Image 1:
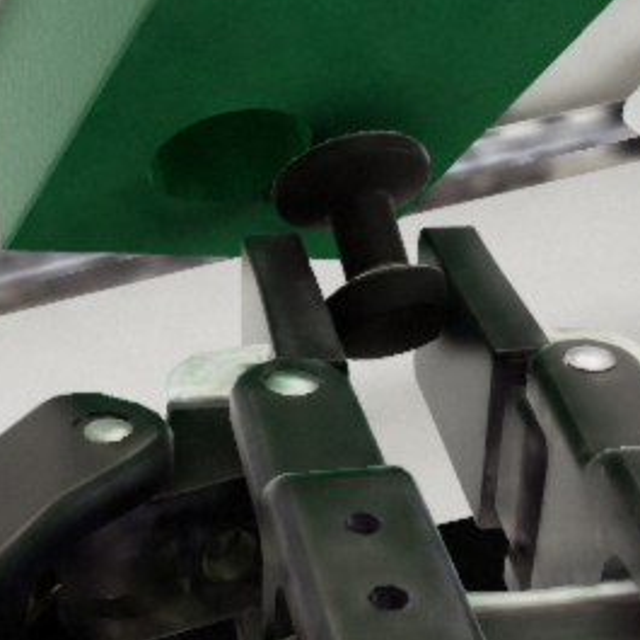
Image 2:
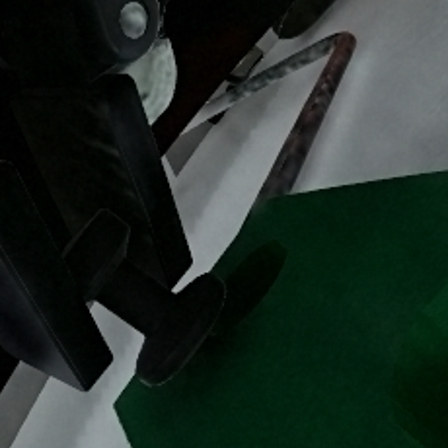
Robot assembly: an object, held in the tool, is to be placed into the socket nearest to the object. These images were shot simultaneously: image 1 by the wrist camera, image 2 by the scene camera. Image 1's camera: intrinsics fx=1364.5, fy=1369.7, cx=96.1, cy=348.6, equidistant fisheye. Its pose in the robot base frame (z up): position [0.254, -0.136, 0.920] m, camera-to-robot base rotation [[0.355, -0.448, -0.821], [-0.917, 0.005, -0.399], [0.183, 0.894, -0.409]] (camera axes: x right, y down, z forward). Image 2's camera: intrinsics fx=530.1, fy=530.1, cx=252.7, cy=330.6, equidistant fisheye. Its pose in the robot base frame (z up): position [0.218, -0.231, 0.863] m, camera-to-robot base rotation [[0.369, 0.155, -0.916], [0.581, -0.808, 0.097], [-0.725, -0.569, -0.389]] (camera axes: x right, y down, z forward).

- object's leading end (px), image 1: (348, 171)
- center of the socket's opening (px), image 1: (230, 157)
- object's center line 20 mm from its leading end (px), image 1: (391, 318)
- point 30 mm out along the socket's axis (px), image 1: (290, 378)
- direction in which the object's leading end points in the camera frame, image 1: [-0.18, -0.91, 0.37]
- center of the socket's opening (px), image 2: (244, 285)
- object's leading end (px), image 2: (187, 334)
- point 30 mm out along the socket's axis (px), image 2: (104, 173)
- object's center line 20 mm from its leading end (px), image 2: (82, 257)
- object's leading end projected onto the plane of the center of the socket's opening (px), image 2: (210, 351)
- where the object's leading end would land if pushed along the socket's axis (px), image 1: (337, 138)

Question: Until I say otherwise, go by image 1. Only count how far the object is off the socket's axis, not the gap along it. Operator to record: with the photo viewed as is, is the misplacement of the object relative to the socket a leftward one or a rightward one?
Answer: Rightward

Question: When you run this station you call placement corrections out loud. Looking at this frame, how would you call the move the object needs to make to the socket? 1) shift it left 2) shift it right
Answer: 1

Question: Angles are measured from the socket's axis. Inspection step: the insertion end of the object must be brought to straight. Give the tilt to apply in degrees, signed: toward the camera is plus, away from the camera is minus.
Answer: -2°

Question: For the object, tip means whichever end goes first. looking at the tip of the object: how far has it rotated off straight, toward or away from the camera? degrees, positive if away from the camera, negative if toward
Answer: -2°

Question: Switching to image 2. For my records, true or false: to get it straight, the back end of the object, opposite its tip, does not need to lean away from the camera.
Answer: True

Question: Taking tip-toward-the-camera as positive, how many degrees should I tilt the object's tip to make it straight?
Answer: -2 degrees

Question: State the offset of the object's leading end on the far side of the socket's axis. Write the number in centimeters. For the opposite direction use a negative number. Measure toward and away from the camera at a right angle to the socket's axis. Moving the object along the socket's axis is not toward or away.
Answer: -0.7

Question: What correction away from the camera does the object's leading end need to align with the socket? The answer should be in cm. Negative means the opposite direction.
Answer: +0.7
